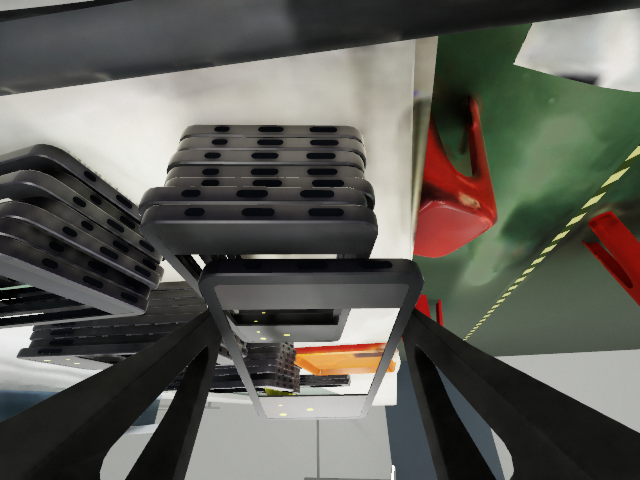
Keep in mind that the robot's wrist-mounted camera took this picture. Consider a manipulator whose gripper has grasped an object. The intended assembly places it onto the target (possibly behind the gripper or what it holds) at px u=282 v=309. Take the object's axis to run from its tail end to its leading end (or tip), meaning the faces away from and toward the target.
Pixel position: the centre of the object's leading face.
[313, 358]

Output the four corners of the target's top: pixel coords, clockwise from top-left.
[125, 221], [385, 221], [340, 342], [243, 343]

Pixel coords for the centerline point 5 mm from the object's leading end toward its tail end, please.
[313, 368]

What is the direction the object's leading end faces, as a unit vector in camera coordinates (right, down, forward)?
[-0.02, -0.69, 0.72]

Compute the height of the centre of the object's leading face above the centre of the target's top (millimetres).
23 mm

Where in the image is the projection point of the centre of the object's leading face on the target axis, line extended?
[279, 355]

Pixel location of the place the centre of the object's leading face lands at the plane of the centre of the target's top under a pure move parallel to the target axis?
[312, 315]

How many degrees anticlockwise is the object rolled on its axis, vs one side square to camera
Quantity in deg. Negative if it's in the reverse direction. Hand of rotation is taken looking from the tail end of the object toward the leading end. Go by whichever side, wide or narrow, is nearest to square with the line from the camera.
0

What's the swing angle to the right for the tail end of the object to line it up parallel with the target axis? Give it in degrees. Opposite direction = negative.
1

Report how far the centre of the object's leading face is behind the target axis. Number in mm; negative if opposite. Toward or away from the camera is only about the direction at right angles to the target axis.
11

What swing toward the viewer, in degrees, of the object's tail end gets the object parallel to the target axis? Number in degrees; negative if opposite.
-14
